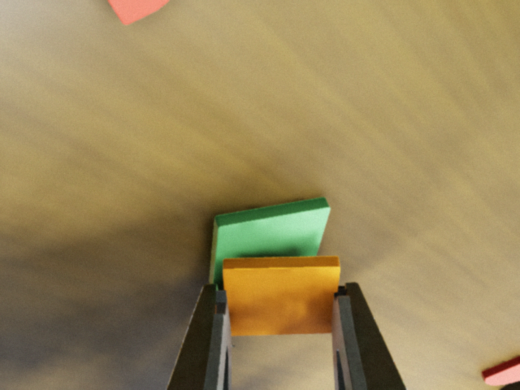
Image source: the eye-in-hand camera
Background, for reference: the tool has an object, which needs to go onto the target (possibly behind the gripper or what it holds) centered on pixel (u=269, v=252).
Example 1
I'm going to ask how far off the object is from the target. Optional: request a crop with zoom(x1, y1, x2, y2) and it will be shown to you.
zoom(180, 190, 380, 390)
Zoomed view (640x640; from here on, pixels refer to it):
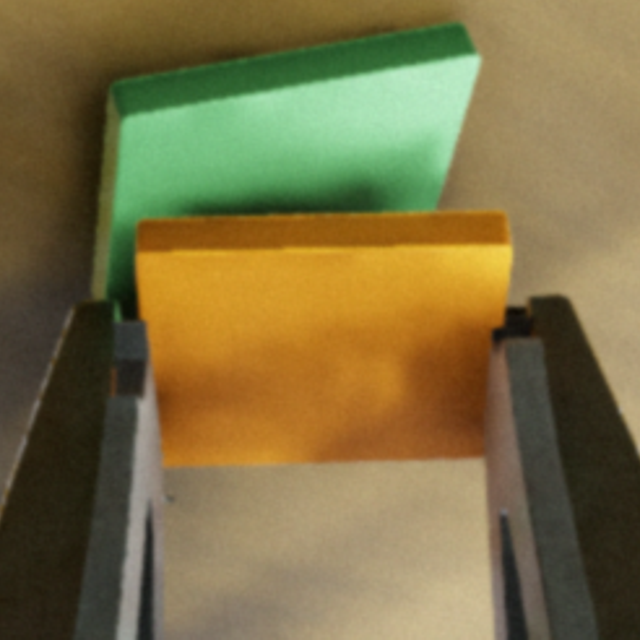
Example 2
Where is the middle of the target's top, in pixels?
(285, 199)
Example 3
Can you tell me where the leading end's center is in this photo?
(319, 326)
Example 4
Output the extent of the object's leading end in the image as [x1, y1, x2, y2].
[135, 208, 508, 430]
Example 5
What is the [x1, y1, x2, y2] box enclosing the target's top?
[100, 54, 485, 333]
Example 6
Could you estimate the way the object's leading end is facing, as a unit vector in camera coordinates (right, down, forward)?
[-0.02, -0.70, 0.72]
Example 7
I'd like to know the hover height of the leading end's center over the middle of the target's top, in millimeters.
5.6
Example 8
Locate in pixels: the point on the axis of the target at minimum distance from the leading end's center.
(310, 266)
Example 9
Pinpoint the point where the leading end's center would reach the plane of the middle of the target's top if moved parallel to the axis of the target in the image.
(294, 261)
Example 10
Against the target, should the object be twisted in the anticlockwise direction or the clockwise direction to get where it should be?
clockwise
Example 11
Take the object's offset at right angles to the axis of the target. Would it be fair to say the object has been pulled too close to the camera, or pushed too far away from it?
pushed
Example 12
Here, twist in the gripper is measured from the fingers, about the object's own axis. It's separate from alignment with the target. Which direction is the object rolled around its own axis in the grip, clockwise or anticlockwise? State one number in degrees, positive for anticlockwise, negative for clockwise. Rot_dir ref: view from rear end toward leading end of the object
-2
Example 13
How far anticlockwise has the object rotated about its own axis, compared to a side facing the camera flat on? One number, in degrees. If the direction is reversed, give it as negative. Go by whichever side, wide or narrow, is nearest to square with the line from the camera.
-3
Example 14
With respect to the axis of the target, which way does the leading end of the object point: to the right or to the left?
right
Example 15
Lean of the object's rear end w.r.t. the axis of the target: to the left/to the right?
left
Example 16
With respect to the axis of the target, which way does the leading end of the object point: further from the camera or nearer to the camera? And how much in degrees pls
10 degrees further
